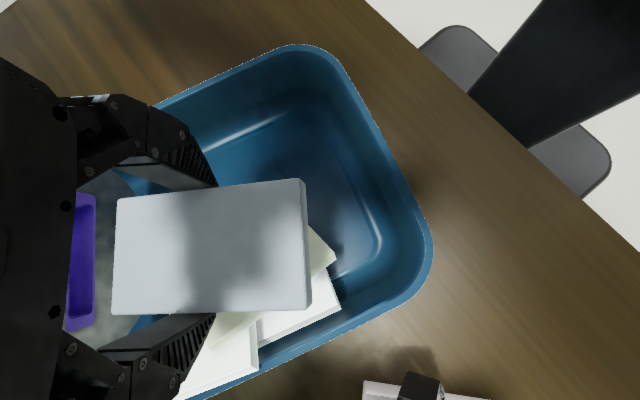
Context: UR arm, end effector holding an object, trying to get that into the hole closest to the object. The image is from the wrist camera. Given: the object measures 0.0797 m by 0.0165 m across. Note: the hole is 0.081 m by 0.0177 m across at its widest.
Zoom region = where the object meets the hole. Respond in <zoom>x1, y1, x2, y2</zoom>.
<zoom>0, 10, 390, 400</zoom>
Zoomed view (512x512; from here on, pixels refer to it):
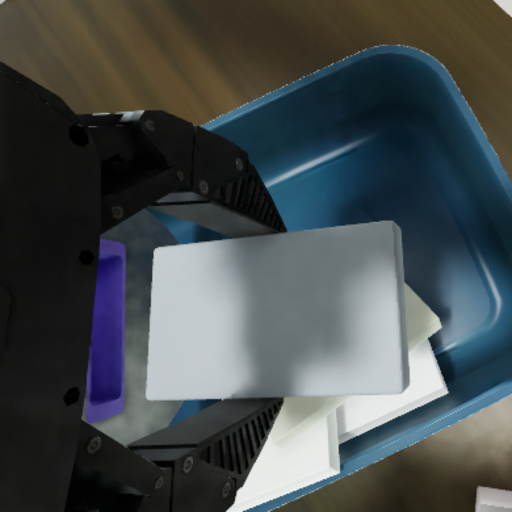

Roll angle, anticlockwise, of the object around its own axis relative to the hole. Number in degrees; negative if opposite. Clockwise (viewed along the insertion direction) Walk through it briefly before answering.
Across its leading end, its midline runs from [157, 397] to [164, 249]
Matched to the hole, that would run from [158, 396] to [164, 249]
So it's rolled about 1° clockwise
Answer: -1

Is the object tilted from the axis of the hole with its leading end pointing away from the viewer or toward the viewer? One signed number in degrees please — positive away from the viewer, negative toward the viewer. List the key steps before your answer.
If it were straight, the object would be seen about 49° from end-on
It's seen about 43° from end-on
Its back end leans 49 - 43 = 6° toward the viewer, so its leading end points away from the viewer
Answer: 6

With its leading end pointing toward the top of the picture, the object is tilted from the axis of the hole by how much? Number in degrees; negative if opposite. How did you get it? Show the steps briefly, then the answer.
Leading end at [161, 321]
50 mm back along its center line: [242, 315]
If it were straight, that would be at [249, 309]
The difference has a component of 4.5 px toward the bottom of the picture
At about 1.91 px/mm, that's 4.5 / 1.91 = 2.4 mm
Its back end leans asin(2.4 / 50) = 3° that way, so its leading end points toward the top of the picture
Answer: 3
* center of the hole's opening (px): [107, 325]
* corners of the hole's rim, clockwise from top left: [93, 251], [122, 256], [121, 398], [89, 407]
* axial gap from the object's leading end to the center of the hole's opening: 32.2 mm
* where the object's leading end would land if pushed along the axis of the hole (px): [106, 328]
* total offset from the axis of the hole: 1.3 mm
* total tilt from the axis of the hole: 7 degrees
